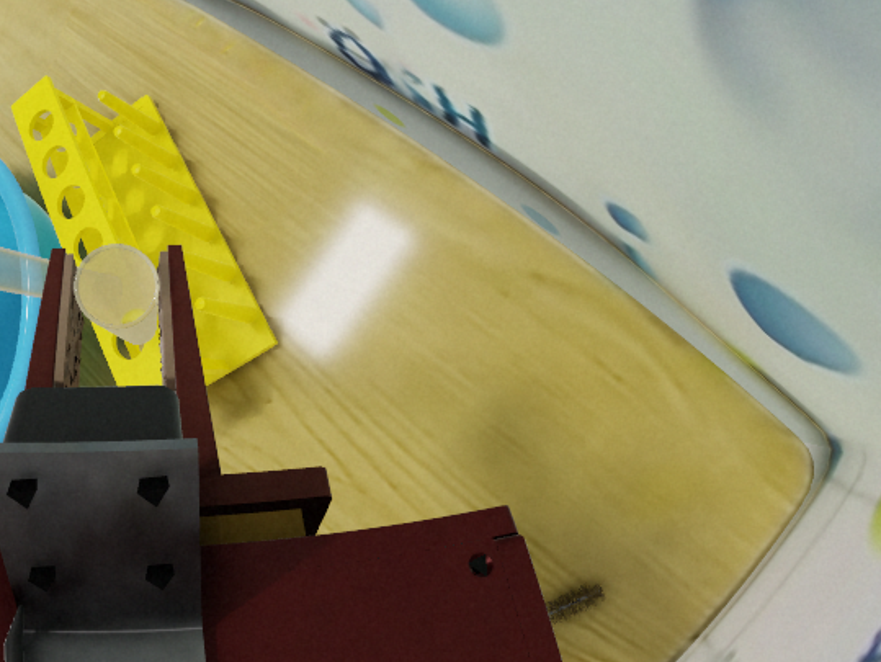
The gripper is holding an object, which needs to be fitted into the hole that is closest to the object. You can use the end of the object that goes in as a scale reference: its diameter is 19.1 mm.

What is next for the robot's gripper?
Swing the object's back end 31.4° to the far side, pivoting on its leading end. Shift the object 7.9 mm toward the bottom of the picture and 11.8 mm to the far side. Then guide it straight in.
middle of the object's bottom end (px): (138, 326)
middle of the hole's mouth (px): (127, 340)
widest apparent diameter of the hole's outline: 39 px
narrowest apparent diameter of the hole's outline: 33 px
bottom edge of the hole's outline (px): (125, 359)
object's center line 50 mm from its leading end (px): (135, 321)
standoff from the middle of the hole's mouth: 9.6 mm
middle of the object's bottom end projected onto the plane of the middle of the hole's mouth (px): (147, 328)
